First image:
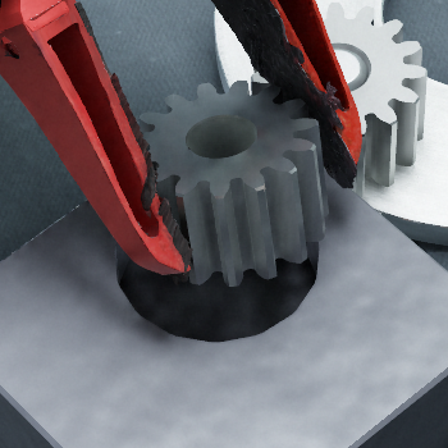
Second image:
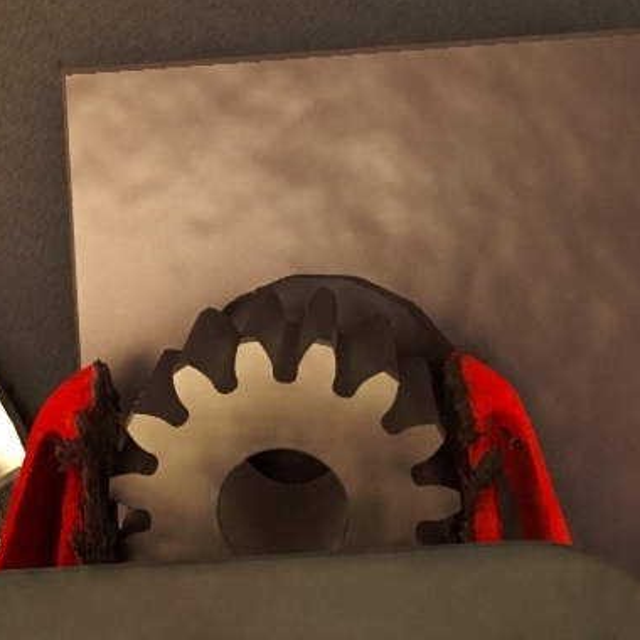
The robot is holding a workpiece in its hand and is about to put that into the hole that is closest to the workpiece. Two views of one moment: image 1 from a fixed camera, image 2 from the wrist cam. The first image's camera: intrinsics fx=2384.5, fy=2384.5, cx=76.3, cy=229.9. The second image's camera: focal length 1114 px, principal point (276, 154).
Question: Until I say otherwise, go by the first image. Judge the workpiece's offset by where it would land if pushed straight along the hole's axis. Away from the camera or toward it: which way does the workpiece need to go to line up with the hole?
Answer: toward
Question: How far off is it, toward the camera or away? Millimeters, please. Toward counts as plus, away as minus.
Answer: -2 mm
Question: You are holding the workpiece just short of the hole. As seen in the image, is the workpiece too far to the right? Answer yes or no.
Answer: Yes
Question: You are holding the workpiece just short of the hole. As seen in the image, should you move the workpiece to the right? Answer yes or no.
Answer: No
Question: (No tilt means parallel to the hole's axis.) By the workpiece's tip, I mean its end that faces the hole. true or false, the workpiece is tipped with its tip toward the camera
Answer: true
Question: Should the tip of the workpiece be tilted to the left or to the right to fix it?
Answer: The tip should be tilted to the left.
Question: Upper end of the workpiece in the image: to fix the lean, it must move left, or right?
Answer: right
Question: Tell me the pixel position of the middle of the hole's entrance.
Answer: (216, 255)
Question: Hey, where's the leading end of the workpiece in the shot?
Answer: (234, 226)
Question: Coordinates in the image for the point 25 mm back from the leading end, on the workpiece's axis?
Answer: (221, 137)
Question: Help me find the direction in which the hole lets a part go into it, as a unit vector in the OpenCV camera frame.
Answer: [0.08, 0.58, 0.81]
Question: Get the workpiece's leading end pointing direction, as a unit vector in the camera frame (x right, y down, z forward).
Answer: [0.16, 0.77, 0.62]
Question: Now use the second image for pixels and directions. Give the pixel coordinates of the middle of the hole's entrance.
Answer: (322, 431)
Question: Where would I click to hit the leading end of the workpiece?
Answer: (292, 431)
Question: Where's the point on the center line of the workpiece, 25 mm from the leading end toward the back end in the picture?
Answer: (283, 510)
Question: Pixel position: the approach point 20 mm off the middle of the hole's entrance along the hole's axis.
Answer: (333, 446)
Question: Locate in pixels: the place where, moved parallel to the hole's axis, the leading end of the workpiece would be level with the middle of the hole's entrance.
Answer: (289, 425)
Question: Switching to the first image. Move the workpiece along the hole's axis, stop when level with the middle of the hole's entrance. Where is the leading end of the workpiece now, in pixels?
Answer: (235, 247)
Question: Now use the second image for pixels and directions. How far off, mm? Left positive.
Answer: 5 mm
